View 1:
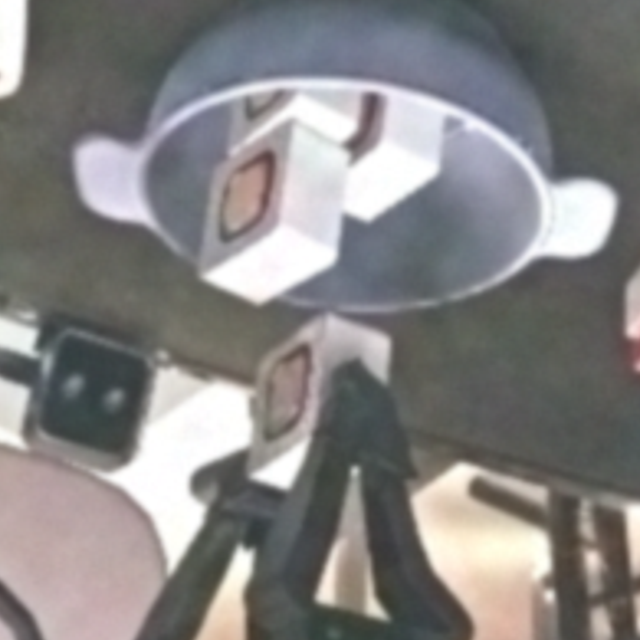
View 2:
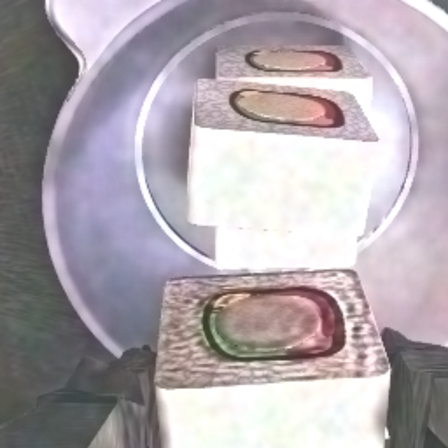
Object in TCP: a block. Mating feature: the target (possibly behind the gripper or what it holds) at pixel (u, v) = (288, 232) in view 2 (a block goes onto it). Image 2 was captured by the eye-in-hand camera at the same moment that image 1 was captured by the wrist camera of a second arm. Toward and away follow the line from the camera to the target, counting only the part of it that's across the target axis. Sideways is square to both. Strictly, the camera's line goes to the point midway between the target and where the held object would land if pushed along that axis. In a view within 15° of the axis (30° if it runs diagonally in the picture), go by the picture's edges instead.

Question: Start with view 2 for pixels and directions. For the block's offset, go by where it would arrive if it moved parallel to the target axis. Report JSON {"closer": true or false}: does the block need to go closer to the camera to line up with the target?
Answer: {"closer": false}
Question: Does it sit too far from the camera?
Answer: No.
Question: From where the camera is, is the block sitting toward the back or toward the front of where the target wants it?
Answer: front
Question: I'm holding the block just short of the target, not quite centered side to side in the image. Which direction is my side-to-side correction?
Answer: Rightward.
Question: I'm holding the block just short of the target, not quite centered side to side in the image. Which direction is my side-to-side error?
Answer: Leftward.
